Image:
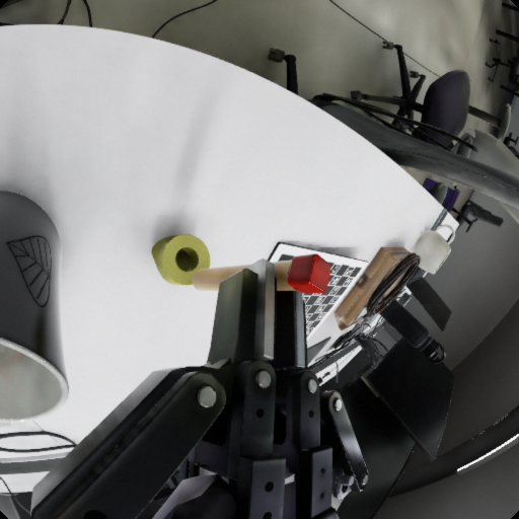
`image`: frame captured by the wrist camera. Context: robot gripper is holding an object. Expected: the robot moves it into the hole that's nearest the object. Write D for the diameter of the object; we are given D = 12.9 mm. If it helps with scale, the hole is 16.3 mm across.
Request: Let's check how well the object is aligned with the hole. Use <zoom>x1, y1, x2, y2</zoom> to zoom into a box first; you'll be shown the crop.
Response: <zoom>150, 230, 260, 340</zoom>
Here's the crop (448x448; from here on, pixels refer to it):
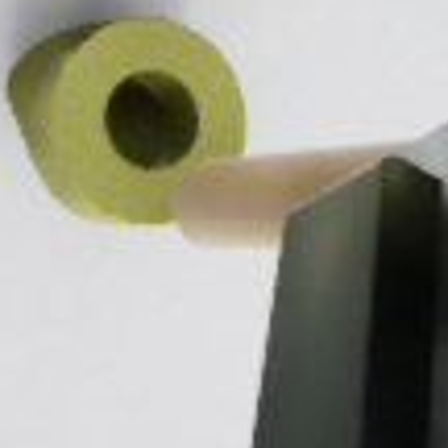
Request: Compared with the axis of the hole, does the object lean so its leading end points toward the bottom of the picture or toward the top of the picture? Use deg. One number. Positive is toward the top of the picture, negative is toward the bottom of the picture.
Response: 2
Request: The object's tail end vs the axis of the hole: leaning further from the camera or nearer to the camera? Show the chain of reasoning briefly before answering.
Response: If it were straight, the object would be seen about 22° from end-on
It's seen about 27° from end-on
Its tail end leans 27 - 22 = 5° further from the camera, so its leading end points nearer to the camera
Final answer: further
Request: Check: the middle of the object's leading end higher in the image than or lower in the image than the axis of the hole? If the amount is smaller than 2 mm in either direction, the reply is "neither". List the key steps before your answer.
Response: Leading end at (212, 204), hole at (152, 119)
Gap along the axis ≈ 19.9 mm
Pushed straight in, it lands at (167, 207)
Its miss has a component of 89.0 px toward the bottom of the picture
Scale that way ≈ 6.18 px/mm
Offset = 89.0 / 6.18 = 14.4 mm
Final answer: lower
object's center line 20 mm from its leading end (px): (282, 200)
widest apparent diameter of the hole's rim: 101 px
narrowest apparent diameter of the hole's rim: 93 px
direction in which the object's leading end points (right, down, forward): [-0.65, 0.09, 0.76]
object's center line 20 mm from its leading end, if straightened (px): (270, 199)
